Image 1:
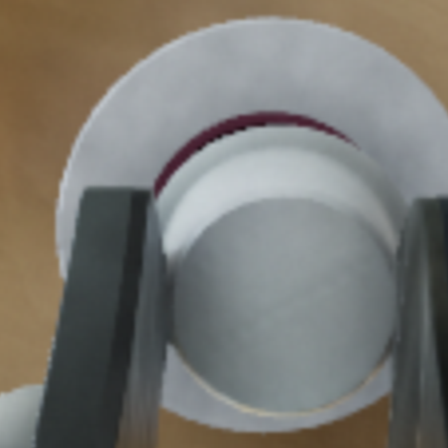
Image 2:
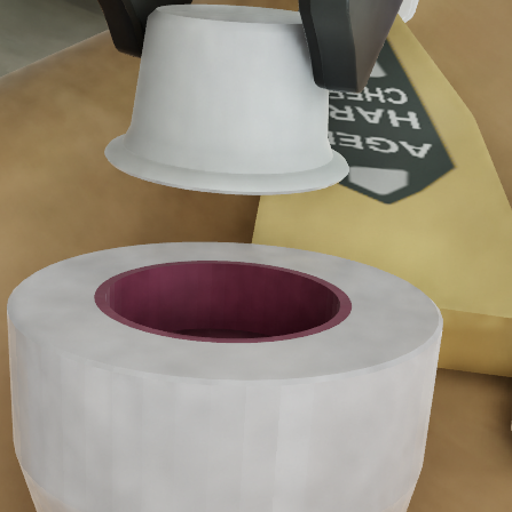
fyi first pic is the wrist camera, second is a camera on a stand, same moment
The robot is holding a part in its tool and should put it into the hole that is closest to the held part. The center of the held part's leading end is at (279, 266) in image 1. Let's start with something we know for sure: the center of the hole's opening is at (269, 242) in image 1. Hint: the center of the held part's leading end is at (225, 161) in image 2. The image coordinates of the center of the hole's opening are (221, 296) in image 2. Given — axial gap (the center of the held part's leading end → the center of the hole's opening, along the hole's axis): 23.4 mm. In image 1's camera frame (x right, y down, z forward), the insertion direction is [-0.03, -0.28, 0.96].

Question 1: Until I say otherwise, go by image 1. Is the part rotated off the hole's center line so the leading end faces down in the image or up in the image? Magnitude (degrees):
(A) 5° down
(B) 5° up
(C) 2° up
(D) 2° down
D
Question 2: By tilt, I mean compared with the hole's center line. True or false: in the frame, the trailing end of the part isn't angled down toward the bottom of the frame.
True
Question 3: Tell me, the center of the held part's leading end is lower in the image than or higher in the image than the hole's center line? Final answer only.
higher
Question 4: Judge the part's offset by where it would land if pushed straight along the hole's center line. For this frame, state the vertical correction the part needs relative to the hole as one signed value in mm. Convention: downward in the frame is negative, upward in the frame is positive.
-1.7 mm
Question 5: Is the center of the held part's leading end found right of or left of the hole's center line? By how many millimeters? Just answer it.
left, 0.3 mm
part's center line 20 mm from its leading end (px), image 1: (284, 303)
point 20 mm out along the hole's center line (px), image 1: (279, 272)
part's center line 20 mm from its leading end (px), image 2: (237, 29)
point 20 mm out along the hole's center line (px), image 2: (227, 180)
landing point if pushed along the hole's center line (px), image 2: (219, 299)
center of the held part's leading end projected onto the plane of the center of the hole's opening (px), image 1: (267, 232)
